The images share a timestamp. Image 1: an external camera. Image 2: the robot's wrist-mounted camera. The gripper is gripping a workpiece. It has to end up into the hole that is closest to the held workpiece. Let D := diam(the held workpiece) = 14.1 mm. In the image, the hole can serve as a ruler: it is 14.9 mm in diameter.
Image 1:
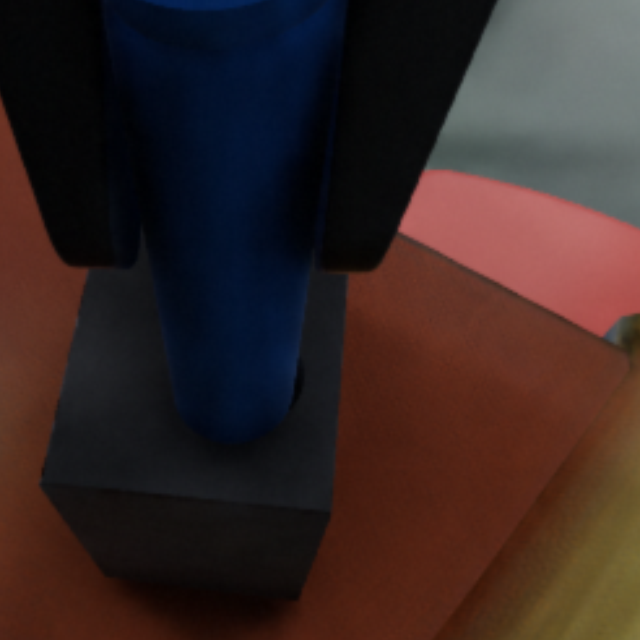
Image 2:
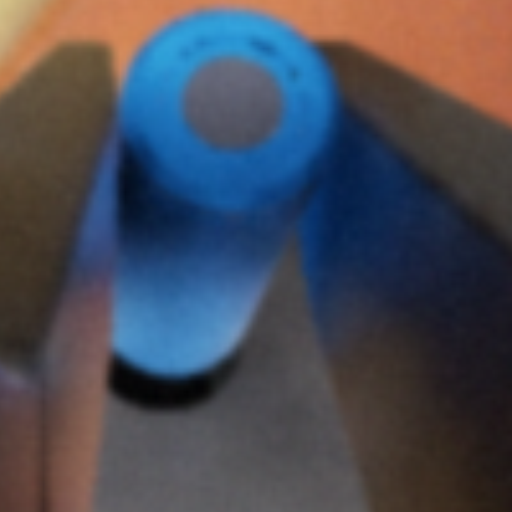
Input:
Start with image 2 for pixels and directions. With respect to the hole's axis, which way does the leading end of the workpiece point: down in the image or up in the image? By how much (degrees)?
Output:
down, 0.1°

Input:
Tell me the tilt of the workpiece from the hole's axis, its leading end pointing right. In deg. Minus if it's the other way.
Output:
-0.3

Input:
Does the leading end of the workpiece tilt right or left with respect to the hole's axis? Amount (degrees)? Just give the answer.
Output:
left, 0.3°

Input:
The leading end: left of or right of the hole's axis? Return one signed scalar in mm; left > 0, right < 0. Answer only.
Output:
-0.9

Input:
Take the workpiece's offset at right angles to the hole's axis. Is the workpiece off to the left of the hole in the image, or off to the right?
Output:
It's off to the right.

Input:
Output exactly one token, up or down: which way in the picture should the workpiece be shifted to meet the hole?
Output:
down
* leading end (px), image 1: (232, 393)
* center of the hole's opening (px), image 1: (242, 375)
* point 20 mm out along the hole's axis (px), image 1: (244, 261)
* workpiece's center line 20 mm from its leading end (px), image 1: (230, 284)
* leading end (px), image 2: (172, 306)
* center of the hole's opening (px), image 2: (163, 334)
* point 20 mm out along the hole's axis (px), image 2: (179, 277)
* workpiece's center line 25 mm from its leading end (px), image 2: (196, 224)
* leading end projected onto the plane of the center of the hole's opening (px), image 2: (172, 306)
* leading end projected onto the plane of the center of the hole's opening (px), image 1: (232, 394)

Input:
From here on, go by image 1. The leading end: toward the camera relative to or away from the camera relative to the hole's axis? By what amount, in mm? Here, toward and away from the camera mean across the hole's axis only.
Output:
toward, 2.7 mm

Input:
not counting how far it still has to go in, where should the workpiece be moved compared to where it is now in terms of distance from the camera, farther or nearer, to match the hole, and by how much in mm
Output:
farther, 2.7 mm
